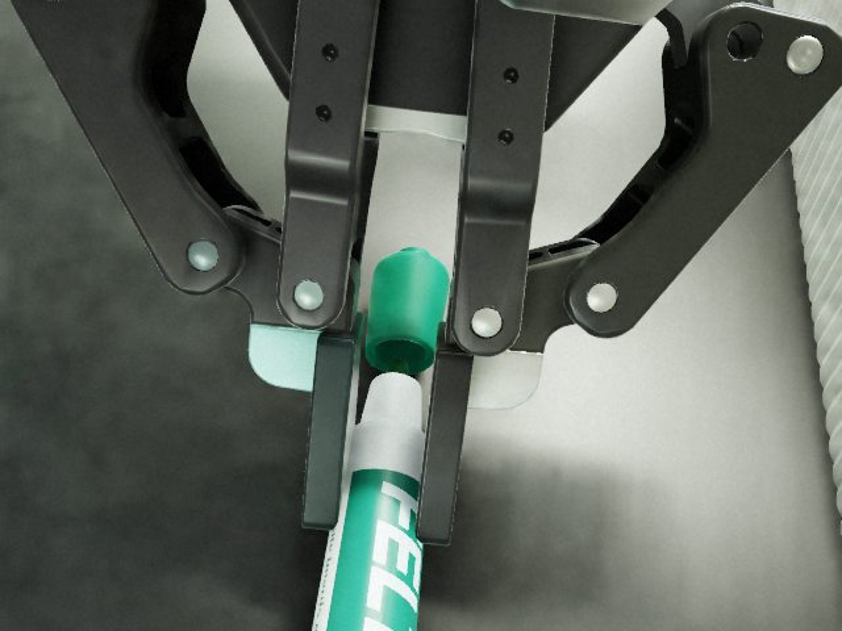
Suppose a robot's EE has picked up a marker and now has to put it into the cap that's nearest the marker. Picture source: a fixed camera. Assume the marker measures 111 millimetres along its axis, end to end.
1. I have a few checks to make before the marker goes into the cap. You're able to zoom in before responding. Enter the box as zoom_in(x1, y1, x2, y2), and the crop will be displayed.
zoom_in(290, 320, 530, 560)
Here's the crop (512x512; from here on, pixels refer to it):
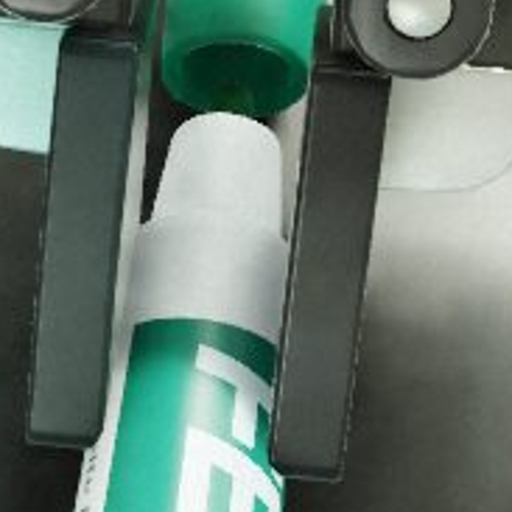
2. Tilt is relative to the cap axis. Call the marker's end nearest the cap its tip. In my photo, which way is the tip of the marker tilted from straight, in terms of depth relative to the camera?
Away from the camera
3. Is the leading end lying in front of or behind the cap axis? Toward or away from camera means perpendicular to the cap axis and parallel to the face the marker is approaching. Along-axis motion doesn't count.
in front
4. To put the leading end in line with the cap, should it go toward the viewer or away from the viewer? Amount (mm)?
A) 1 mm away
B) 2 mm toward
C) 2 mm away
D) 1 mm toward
C
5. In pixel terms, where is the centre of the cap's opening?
x=234, y=78
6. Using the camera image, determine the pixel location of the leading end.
x=233, y=90
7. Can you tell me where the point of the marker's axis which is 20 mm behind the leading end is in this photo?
x=212, y=252
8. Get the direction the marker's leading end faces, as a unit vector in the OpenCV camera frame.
[0.08, -0.75, 0.66]
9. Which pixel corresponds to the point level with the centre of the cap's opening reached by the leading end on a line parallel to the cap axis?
x=236, y=70
